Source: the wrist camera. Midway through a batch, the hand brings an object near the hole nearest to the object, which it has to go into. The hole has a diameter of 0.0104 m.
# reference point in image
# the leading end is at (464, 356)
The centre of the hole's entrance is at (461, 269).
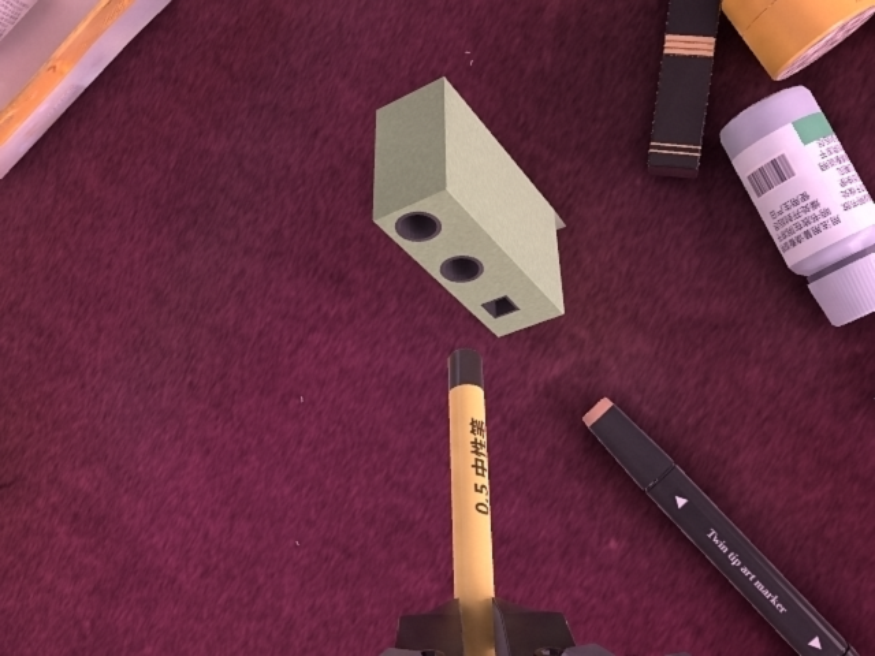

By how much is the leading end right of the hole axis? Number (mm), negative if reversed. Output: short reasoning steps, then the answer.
Leading end at (464, 356), hole at (461, 269)
Gap along the axis ≈ 32.8 mm
Pushed straight in, it lands at (461, 260)
Its miss has a component of 0.5 px right
Scale that way ≈ 3.43 px/mm
Offset = 0.5 / 3.43 = 0.1 mm
=> 0.1

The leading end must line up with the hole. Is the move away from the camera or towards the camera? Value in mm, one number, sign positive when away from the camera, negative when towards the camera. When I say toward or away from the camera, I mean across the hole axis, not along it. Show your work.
Leading end at (464, 356), hole at (461, 269)
Gap along the axis ≈ 32.8 mm
Pushed straight in, it lands at (461, 260)
Its miss has a component of 8.6 px towards the camera
Scale that way ≈ 2.1 px/mm
Offset = 8.6 / 2.1 = 4.1 mm
=> 4.1

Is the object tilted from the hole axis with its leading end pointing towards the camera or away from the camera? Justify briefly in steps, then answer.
Leading end at (464, 356)
50 mm back along its center line: (471, 528)
If it were straight, that would be at (470, 530)
The difference has a component of 2.2 px towards the camera
At about 1.61 px/mm, that's 2.2 / 1.61 = 1.4 mm
Its rear end leans asin(1.4 / 50) = 2° that way, so its leading end points away from the camera
=> Away

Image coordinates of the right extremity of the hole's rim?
(479, 268)
